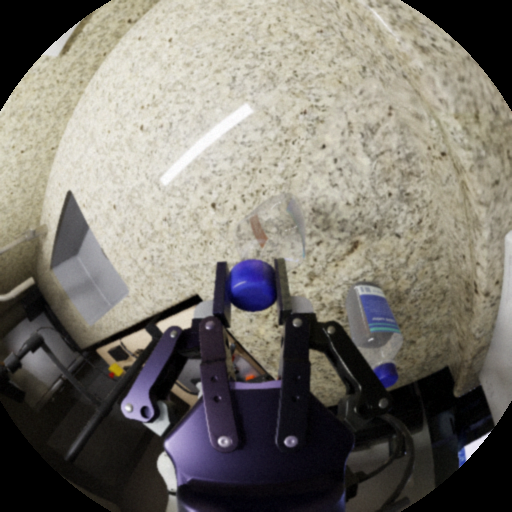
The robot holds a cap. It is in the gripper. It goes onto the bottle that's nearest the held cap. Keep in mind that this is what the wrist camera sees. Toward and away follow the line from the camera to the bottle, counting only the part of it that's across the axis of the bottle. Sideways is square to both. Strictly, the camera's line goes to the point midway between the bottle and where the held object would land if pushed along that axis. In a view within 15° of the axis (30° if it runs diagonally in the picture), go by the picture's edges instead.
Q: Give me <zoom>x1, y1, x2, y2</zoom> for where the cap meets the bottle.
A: <zoom>200, 220, 310, 330</zoom>
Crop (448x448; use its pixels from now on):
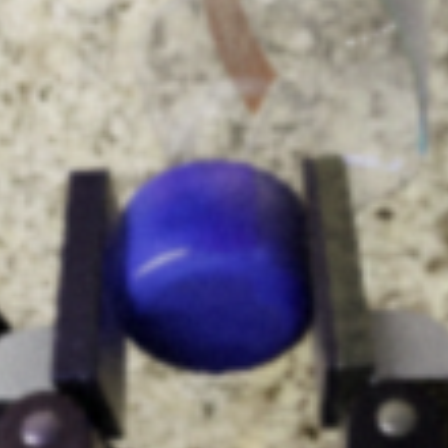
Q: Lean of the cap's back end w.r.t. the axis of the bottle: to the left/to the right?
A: right
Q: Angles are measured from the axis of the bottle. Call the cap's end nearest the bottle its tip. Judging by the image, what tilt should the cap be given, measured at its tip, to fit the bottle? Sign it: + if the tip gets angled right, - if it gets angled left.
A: 18°
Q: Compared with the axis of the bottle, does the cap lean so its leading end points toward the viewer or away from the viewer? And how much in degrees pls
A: toward, 7°
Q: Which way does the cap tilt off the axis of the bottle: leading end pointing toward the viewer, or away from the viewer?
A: toward
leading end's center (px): (215,232)
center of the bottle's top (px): (248,164)
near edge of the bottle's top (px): (280,98)
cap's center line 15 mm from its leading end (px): (216,302)
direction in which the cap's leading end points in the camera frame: [-0.02, -0.62, 0.78]
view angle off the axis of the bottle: 29°
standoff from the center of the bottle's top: 26 mm
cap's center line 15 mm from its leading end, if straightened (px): (190,283)
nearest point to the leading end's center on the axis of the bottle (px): (214,234)
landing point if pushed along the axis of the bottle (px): (249,162)
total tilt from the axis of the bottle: 20°
